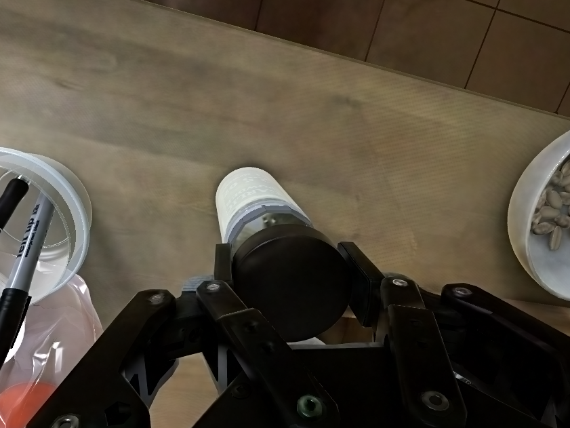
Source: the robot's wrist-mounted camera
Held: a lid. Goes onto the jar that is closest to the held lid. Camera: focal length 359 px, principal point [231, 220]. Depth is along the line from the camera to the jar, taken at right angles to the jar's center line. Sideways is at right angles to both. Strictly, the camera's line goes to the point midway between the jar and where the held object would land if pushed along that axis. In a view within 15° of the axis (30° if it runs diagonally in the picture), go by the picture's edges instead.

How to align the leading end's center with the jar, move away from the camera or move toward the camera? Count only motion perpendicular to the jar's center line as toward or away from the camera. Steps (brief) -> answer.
Leading end at [286, 276], jar at [275, 254]
Gap along the axis ≈ 15.6 mm
Pushed straight on, it lands at [278, 262]
Its miss has a component of 7.9 px away from the camera
Scale that way ≈ 1.84 px/mm
Offset = 7.9 / 1.84 = 4.3 mm
=> toward
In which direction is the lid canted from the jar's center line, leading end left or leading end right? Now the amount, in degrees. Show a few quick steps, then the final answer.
Leading end at [286, 276]
10 mm back along its center line: [290, 288]
If it were straight, that would be at [291, 287]
The difference has a component of 1.7 px left
At about 2.36 px/mm, that's 1.7 / 2.36 = 0.7 mm
Its tail end leans asin(0.7 / 10) = 4° that way, so its leading end points right
=> 4° right
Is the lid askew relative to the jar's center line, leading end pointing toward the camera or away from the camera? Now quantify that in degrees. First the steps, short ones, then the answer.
Leading end at [286, 276]
10 mm back along its center line: [290, 288]
If it were straight, that would be at [291, 287]
The difference has a component of 0.1 px away from the camera
At about 2.06 px/mm, that's 0.1 / 2.06 = 0.0 mm
Its tail end leans asin(0.0 / 10) = 0° that way
=> 0°
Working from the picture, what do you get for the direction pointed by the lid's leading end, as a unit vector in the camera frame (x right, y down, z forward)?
[-0.04, -0.34, 0.94]
